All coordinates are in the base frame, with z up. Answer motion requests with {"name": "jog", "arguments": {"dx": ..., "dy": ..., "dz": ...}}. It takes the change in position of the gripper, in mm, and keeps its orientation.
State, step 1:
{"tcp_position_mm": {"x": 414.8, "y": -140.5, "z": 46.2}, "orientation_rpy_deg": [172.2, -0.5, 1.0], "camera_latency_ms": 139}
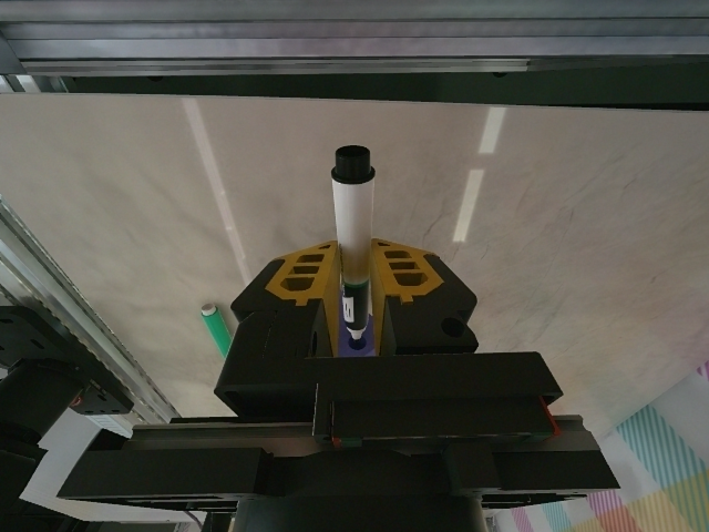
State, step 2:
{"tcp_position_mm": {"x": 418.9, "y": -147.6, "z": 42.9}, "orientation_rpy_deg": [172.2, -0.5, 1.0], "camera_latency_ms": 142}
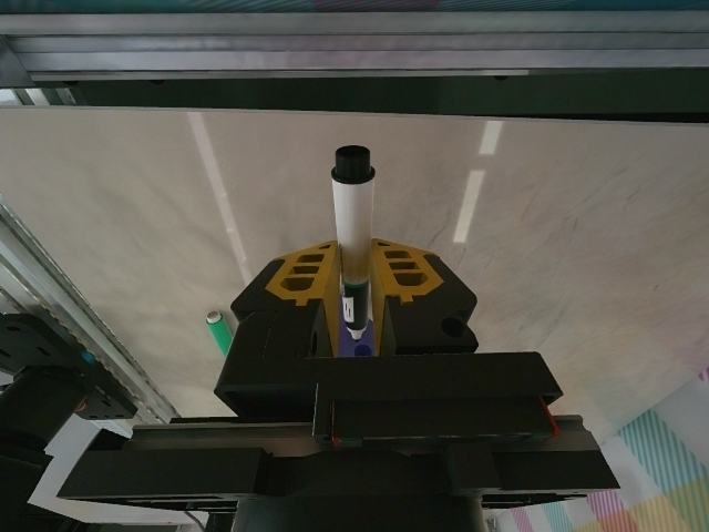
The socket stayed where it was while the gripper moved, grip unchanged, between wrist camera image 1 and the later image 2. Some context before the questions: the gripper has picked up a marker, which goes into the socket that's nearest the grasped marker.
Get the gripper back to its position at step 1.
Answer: {"name": "jog", "arguments": {"dx": -4.1, "dy": 7.1, "dz": 3.3}}
